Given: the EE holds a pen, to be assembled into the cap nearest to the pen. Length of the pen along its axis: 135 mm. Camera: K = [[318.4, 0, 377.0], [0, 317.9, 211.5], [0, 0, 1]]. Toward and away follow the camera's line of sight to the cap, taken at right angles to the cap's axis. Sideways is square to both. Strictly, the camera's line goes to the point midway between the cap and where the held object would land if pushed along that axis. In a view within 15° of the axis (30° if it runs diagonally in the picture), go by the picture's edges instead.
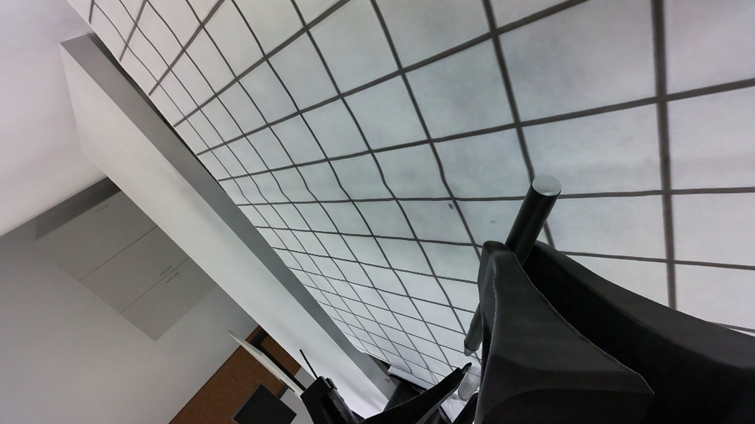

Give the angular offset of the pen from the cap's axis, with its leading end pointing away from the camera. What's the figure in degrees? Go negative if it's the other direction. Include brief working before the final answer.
Leading end at [467, 353]
50 mm back along its center line: [484, 315]
If it were straight, that would be at [483, 316]
The difference has a component of 1.5 px further from the camera
At about 1.88 px/mm, that's 1.5 / 1.88 = 0.8 mm
Its tail end leans asin(0.8 / 50) = 1° that way, so its leading end points nearer to the camera
Final answer: -1
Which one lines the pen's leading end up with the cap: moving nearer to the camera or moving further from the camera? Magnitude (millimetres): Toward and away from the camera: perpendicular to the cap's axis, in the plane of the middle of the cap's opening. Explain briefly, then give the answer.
Leading end at [467, 353], cap at [475, 374]
Gap along the axis ≈ 6.8 mm
Pushed straight in, it lands at [465, 357]
Its miss has a component of 8.7 px further from the camera
Scale that way ≈ 1.64 px/mm
Offset = 8.7 / 1.64 = 5.3 mm
Final answer: Nearer, 5.3 mm
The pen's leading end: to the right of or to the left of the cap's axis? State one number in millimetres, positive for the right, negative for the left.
-9.2
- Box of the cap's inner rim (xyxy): [467, 366, 483, 383]
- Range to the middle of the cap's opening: 21.6 cm
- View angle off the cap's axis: 20°
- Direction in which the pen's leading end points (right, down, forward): [0.04, 0.68, 0.73]
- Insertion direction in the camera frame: [0.05, 0.67, 0.74]
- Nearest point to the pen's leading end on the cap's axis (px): [477, 371]
